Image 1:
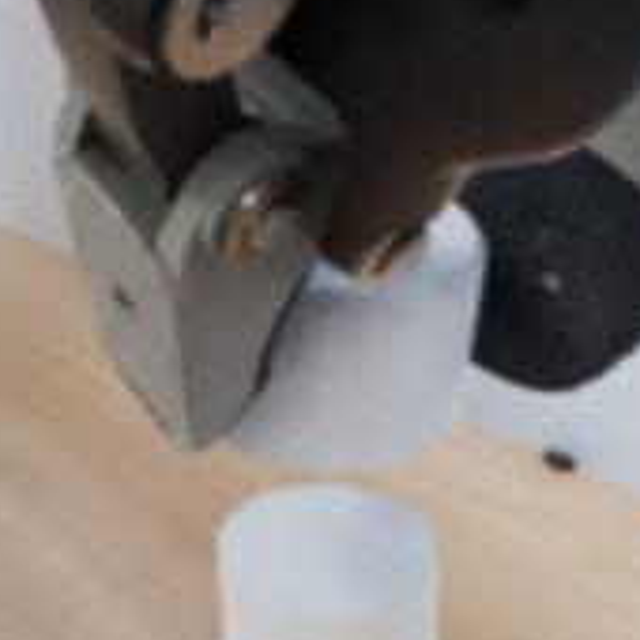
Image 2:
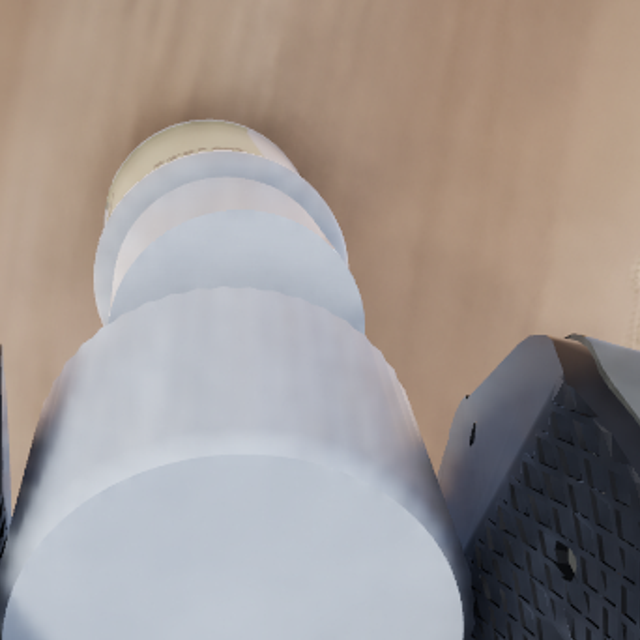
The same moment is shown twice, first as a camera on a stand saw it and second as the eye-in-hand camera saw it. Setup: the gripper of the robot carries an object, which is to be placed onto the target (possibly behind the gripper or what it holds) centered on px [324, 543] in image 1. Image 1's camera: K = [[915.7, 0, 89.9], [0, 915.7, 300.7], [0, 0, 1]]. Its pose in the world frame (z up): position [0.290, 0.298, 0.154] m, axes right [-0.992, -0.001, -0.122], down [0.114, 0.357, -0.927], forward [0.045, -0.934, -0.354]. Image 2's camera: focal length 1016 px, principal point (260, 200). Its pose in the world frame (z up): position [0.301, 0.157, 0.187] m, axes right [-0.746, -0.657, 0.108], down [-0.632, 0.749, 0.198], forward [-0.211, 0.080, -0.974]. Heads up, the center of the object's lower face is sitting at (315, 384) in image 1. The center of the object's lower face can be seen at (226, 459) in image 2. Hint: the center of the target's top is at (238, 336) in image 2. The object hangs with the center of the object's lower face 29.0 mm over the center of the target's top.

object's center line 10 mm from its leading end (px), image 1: (320, 320)
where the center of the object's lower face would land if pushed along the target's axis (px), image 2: (209, 354)
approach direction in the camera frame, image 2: [-0.11, -0.20, 0.97]

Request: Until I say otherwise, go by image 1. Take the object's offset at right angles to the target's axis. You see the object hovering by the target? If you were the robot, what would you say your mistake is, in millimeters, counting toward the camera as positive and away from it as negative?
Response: +4.3 mm
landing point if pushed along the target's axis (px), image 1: (322, 561)

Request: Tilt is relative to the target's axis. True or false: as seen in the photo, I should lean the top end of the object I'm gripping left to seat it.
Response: True

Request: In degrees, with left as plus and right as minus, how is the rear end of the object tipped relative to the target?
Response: -5°
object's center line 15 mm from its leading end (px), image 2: (231, 566)

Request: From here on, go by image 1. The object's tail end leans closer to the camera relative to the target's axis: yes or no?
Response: yes
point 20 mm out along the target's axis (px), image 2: (254, 398)
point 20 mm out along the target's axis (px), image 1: (319, 426)
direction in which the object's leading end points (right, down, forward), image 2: [-0.06, -0.35, 0.94]

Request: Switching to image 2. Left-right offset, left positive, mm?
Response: 4.0 mm

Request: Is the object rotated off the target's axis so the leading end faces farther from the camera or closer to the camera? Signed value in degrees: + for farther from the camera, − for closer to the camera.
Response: -8

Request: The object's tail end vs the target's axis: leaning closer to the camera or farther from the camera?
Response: farther
